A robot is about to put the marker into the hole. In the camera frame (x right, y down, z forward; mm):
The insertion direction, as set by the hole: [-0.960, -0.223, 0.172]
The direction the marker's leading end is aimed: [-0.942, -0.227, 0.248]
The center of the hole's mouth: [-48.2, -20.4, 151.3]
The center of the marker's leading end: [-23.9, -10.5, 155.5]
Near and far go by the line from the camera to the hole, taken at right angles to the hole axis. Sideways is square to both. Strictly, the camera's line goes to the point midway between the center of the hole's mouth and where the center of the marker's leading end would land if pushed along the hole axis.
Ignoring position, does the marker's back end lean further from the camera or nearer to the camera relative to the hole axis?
nearer
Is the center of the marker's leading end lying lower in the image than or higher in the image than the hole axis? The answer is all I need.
lower
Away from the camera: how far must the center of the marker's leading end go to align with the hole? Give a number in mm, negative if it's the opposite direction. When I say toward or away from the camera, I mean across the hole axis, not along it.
-8
